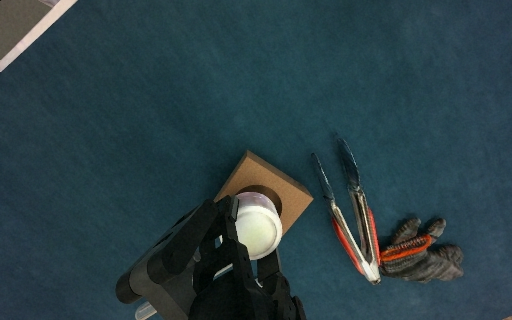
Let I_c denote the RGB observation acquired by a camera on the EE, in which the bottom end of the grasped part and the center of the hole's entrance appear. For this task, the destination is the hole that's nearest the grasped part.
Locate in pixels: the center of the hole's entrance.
[256, 208]
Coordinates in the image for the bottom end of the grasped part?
[249, 216]
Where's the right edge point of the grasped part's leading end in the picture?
[275, 214]
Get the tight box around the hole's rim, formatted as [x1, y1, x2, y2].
[230, 184, 282, 230]
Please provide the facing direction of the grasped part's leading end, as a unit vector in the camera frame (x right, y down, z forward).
[-0.09, -0.23, 0.97]
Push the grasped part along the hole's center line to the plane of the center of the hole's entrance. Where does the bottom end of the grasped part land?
[249, 211]
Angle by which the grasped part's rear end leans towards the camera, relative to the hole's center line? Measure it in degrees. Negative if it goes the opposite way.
+2
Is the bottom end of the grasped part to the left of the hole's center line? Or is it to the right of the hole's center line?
Left
